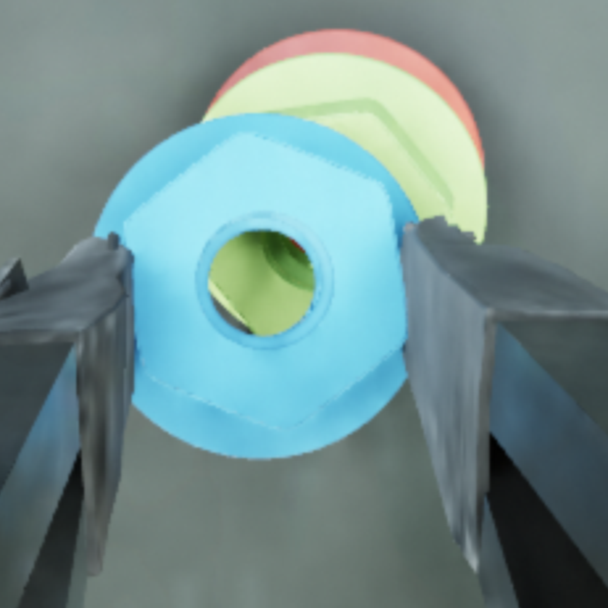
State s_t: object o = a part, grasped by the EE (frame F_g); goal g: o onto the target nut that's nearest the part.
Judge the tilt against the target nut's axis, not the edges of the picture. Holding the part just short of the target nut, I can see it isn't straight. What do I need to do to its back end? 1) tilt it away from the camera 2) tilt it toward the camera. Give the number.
1
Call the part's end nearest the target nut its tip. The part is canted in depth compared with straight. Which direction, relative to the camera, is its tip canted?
Away from the camera
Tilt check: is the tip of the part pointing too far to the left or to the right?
left
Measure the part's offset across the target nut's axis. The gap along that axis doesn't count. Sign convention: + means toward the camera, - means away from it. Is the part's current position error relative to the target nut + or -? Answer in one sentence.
The error is -.
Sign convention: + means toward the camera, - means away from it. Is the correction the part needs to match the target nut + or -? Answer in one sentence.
The correction is +.
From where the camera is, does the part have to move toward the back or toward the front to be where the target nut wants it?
front
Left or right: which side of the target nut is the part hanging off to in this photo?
left
